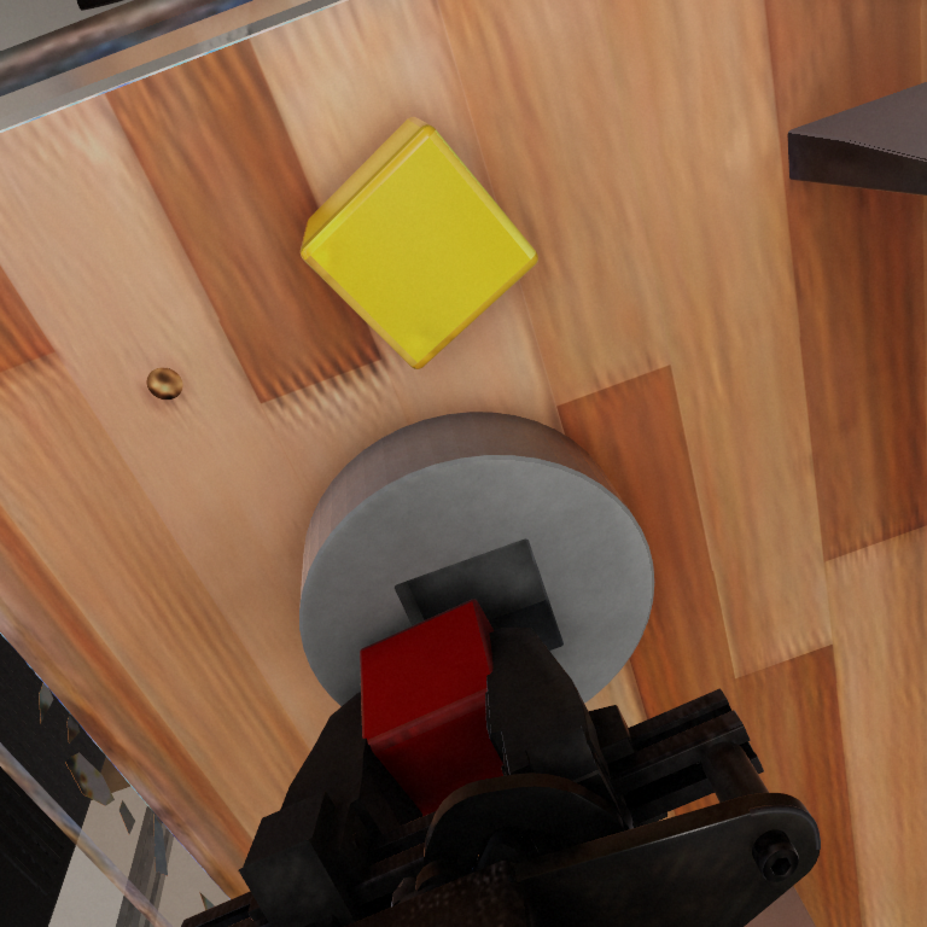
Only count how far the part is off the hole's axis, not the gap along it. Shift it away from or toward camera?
Toward
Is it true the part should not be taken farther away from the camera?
Yes
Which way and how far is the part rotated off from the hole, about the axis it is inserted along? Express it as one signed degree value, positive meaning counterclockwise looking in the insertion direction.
+6°
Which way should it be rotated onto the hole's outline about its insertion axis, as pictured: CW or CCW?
CW
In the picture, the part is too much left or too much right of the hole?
Too much left
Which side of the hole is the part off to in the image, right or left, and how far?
Left, 10.9 mm
